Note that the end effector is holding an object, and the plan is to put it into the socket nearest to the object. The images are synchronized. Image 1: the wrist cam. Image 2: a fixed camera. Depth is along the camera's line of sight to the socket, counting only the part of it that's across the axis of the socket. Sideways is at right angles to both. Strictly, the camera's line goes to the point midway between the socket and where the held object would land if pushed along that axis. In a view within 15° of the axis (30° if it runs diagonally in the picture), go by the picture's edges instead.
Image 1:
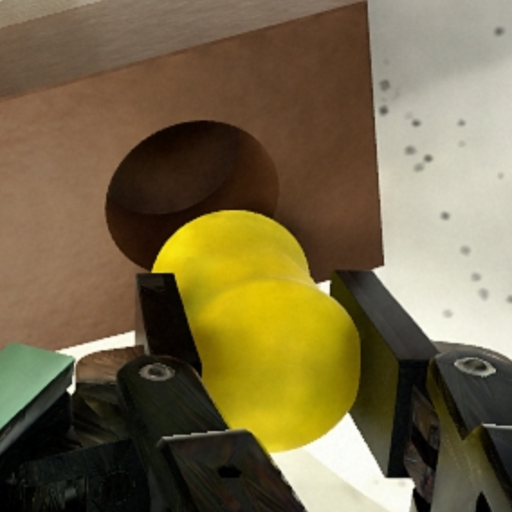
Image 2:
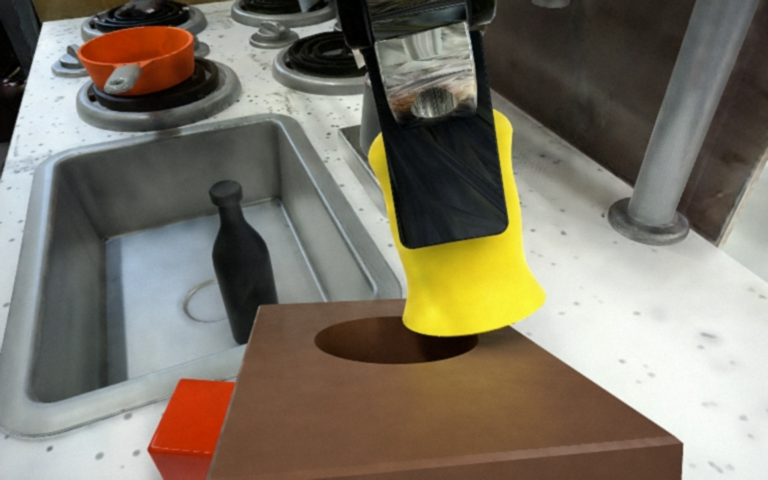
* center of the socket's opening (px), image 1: x=192, y=202
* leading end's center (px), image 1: x=229, y=285
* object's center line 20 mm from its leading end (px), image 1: x=246, y=322
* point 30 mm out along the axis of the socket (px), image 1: x=231, y=278
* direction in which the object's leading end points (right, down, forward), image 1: [0.01, -0.29, 0.96]
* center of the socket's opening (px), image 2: x=396, y=336
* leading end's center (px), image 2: x=472, y=306
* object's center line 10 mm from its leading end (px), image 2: x=464, y=267
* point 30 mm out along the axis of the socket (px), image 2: x=395, y=205
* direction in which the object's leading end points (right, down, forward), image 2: [0.23, 0.95, 0.20]
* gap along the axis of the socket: 5 mm
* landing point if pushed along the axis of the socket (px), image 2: x=472, y=327
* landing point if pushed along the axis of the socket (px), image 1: x=222, y=272

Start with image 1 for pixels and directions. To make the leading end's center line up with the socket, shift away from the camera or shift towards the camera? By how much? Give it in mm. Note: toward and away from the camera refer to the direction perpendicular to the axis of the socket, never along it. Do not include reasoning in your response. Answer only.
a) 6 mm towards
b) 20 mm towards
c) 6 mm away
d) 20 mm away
b

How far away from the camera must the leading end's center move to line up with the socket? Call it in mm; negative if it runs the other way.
-20

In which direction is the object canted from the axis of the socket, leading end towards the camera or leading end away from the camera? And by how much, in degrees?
14 deg away

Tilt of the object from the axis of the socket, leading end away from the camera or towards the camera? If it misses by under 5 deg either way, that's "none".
away

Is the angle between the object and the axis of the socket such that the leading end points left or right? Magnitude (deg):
0 deg
